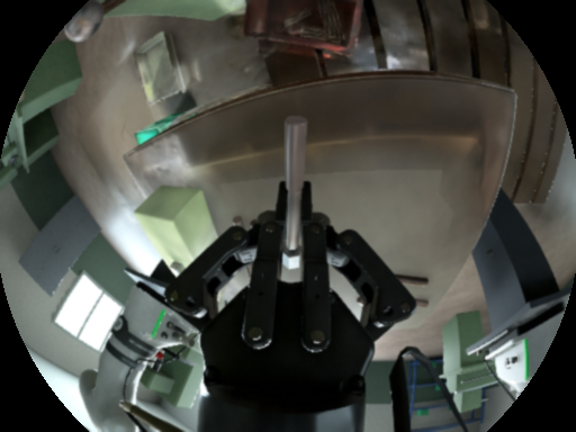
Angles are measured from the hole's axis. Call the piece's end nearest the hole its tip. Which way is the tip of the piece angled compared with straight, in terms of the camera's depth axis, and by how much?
Away from the camera, 8°
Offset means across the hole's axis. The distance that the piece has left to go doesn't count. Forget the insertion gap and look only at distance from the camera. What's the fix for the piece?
Move it away from the camera.
